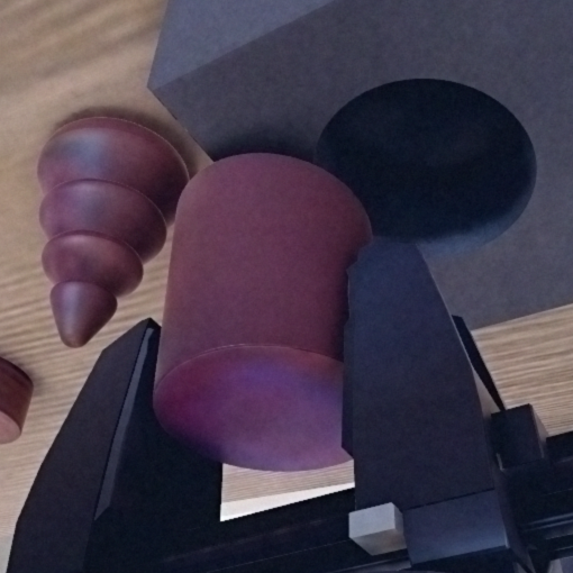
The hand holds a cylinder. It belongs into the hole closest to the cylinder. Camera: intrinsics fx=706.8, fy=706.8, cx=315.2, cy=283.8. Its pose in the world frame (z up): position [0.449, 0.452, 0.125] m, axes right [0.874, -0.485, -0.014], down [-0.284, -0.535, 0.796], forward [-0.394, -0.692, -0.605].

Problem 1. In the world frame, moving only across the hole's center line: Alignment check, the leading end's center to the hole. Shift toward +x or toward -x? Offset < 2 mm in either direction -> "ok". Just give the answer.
+x
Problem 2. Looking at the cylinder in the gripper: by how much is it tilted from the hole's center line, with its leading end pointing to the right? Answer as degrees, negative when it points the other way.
-3.8
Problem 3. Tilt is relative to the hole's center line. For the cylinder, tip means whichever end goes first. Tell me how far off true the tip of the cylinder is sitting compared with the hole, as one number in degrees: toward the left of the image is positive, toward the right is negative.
3.8°
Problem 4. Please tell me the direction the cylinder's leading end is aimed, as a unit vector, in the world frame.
[-0.07, 0.01, -1.00]
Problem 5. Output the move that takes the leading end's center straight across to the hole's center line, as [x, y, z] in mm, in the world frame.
[28.6, -5.3, 0.0]
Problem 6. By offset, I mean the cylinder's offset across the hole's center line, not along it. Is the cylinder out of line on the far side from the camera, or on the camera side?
On the far side from the camera, 7.8 mm.
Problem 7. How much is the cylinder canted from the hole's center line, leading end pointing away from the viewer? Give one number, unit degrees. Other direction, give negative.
+1.4
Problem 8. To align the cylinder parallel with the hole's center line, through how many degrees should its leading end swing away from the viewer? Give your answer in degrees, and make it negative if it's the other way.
-1.4
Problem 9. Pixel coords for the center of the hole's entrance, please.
(424, 180)
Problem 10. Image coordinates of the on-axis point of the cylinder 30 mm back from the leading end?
(279, 365)
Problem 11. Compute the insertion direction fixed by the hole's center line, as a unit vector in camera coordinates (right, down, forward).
[0.01, -0.80, 0.61]
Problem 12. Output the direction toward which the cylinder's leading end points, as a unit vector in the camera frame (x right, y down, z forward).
[-0.05, -0.78, 0.63]
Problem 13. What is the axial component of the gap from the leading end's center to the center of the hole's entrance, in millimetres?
5.0 mm
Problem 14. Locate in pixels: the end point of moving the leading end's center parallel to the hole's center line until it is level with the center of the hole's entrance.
(277, 213)
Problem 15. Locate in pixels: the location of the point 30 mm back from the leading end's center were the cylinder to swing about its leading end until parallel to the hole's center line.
(267, 368)
